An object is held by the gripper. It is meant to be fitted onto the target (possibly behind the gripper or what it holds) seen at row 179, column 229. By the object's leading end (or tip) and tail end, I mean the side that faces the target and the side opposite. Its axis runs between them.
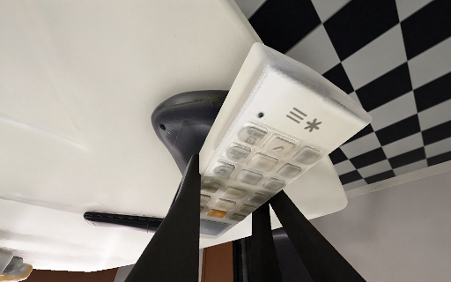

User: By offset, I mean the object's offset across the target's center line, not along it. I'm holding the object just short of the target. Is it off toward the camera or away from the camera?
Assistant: It's off toward the camera.

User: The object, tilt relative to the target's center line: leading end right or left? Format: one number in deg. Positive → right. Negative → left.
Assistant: -1

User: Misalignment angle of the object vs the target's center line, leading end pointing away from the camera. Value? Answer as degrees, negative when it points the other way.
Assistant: 4

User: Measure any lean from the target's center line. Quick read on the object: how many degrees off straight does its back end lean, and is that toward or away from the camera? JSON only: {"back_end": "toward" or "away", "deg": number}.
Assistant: {"back_end": "toward", "deg": 4}

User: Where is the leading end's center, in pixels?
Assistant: (229, 169)

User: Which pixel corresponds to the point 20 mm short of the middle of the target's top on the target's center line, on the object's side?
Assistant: (230, 206)

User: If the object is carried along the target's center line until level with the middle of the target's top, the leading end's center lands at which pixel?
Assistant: (229, 161)

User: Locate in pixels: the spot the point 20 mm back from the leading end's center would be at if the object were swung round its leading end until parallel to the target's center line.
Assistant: (229, 199)
